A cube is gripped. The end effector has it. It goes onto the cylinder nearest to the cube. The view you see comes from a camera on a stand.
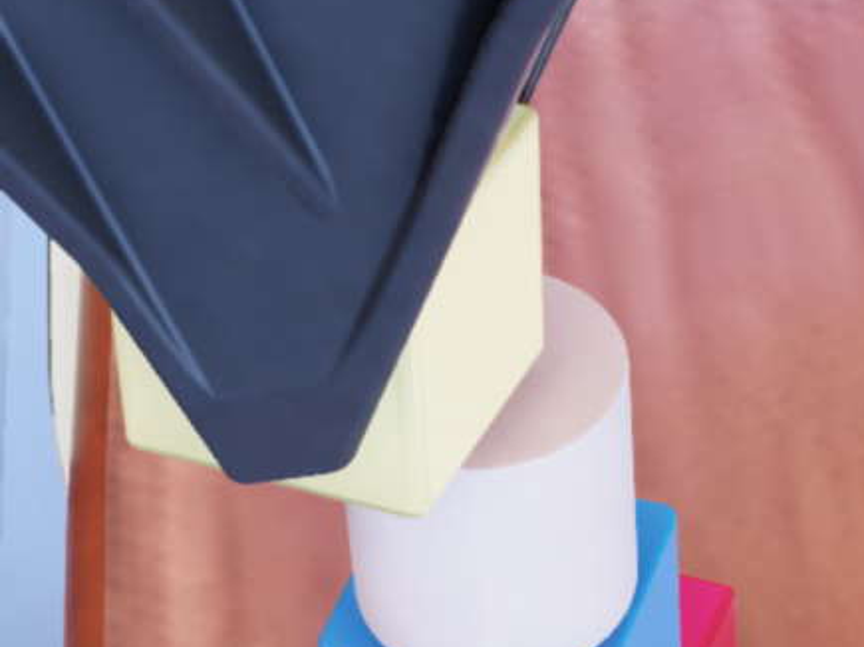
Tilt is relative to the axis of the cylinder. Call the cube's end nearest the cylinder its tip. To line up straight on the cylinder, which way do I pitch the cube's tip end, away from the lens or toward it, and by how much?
Away from the lens, 6°

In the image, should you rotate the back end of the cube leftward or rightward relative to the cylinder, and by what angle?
Leftward, 2°

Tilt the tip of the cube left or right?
Right

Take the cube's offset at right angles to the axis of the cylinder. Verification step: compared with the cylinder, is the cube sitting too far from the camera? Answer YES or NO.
NO

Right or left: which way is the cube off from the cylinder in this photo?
It's off to the left.

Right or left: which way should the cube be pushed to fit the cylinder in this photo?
It should be pushed to the right.

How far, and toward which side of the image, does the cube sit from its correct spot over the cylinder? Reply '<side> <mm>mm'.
left 13mm
